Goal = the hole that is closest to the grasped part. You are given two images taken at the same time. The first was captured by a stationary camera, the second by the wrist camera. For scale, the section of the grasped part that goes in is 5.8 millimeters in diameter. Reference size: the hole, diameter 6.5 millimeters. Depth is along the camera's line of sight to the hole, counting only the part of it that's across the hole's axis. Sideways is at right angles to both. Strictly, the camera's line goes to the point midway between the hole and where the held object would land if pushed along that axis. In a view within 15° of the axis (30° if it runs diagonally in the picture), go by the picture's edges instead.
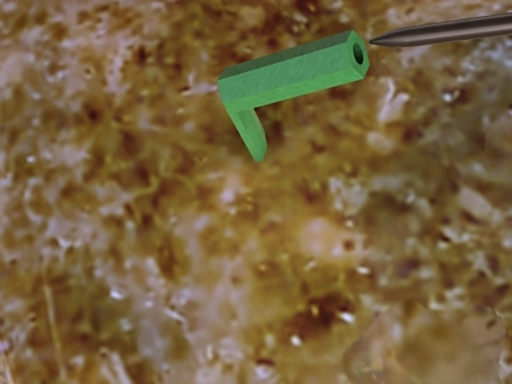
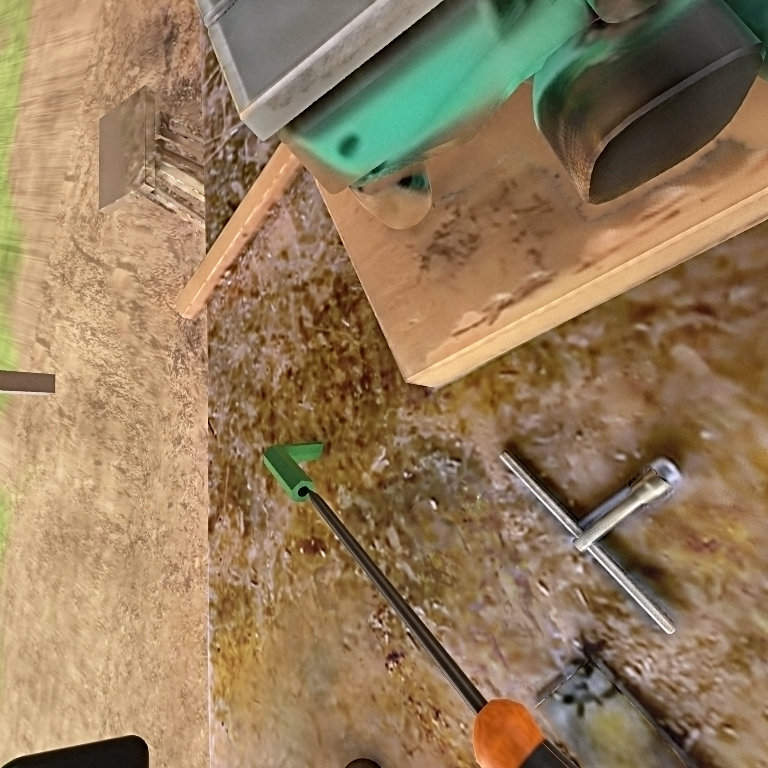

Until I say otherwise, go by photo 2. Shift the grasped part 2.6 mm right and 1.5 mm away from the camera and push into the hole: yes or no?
No. That move goes the wrong way. Swing the grasped part's tail end 8 degrees toward the camera, pivoting on its leading end. Move the grasped part 2.6 mm left and 1.5 mm away from the camera. Then guide it straight in.
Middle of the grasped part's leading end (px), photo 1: (369, 42)
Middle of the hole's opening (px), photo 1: (358, 53)
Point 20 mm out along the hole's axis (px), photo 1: (422, 35)
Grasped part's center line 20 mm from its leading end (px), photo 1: (437, 33)
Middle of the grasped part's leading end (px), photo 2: (308, 489)
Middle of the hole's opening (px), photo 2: (303, 491)
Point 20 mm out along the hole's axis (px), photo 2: (319, 511)
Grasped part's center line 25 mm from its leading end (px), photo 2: (331, 519)
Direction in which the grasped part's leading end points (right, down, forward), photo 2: [-0.59, -0.41, 0.70]
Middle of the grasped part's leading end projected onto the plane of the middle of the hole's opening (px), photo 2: (305, 486)
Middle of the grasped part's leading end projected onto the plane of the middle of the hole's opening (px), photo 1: (358, 45)
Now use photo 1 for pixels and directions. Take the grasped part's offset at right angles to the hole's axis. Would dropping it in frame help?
Yes
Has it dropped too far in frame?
No
